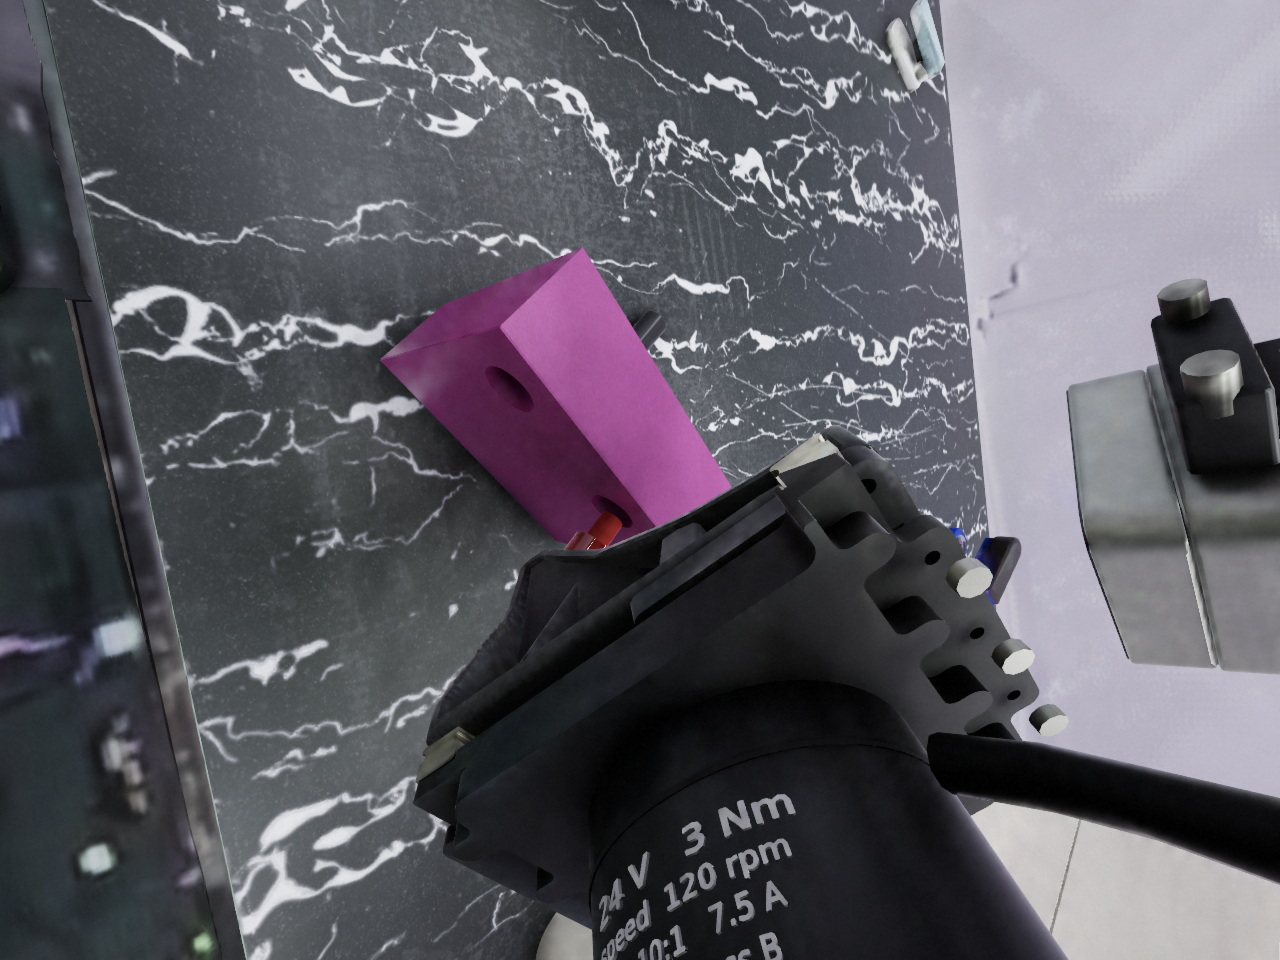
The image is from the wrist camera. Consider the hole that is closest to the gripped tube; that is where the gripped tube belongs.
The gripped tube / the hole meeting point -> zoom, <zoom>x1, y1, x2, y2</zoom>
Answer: <zoom>570, 470, 670, 570</zoom>
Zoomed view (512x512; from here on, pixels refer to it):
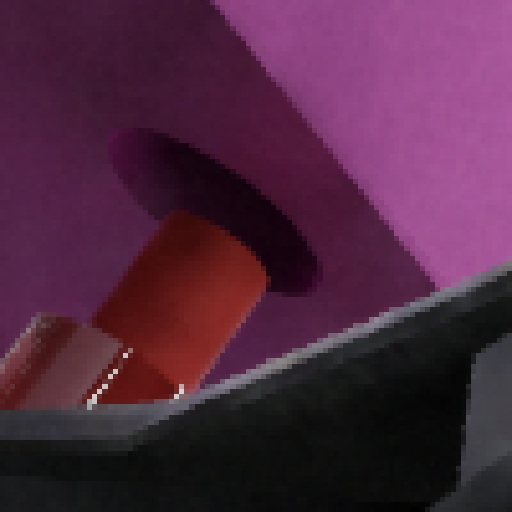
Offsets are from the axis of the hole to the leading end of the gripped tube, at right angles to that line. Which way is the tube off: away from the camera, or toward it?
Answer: toward
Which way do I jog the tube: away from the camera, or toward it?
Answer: away
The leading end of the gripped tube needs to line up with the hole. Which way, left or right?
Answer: Left
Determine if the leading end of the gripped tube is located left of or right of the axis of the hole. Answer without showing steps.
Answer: Right
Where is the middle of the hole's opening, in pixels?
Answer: (213, 213)
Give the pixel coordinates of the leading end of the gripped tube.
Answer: (216, 251)
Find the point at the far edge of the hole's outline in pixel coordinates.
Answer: (188, 247)
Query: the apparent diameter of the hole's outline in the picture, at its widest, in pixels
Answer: 259
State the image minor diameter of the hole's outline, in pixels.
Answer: 88
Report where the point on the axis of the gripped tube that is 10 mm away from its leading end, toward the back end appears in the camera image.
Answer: (139, 359)
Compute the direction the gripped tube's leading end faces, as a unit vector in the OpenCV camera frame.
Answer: [0.53, -0.73, 0.43]
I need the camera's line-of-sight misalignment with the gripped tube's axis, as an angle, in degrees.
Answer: 70
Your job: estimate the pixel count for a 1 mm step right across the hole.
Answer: 13.5
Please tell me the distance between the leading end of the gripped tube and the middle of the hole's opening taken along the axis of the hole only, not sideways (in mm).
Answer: 3.4
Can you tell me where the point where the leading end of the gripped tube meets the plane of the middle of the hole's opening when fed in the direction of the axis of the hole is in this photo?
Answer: (242, 215)
